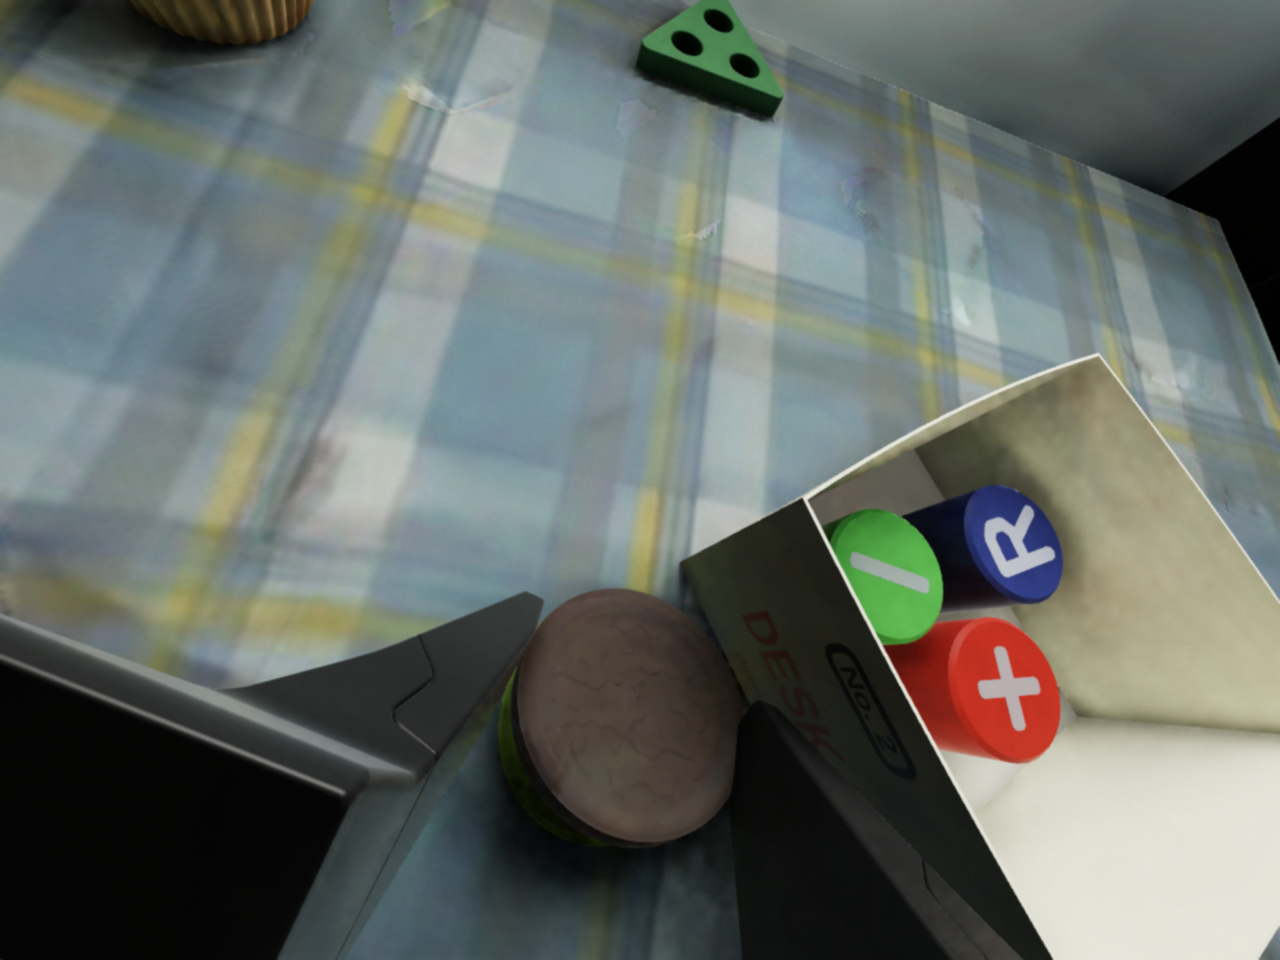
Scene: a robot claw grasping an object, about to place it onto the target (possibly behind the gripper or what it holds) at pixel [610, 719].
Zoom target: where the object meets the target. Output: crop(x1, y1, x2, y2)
crop(350, 500, 810, 960)
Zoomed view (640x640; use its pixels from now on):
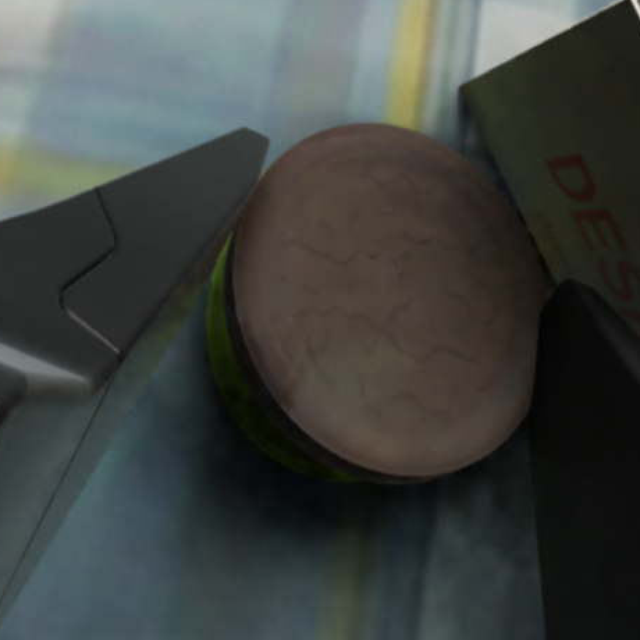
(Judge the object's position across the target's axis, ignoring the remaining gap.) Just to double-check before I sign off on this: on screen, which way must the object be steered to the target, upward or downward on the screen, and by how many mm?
Downward, 2.9 mm
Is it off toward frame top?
Yes
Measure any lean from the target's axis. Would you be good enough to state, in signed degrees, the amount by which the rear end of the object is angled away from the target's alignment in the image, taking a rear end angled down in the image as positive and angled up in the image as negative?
-23°
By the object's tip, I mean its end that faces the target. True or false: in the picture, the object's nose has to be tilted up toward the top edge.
True
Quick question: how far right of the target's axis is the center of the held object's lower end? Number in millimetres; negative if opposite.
0.5
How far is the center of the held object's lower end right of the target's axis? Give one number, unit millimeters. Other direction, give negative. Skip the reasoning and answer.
0.5
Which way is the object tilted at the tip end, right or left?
Left
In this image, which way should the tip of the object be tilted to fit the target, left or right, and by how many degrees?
Right, 9 degrees
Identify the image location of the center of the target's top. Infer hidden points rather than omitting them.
(362, 305)
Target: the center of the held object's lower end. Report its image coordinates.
(384, 289)
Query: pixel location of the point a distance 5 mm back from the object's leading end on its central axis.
(399, 275)
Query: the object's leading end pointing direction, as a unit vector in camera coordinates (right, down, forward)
[-0.40, 0.64, 0.65]
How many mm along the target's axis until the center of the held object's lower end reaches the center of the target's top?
Hard to tell from nearly end-on: probably 9 to 22 mm. A side view would help.
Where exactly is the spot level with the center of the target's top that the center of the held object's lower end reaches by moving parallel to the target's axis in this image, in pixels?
(366, 284)
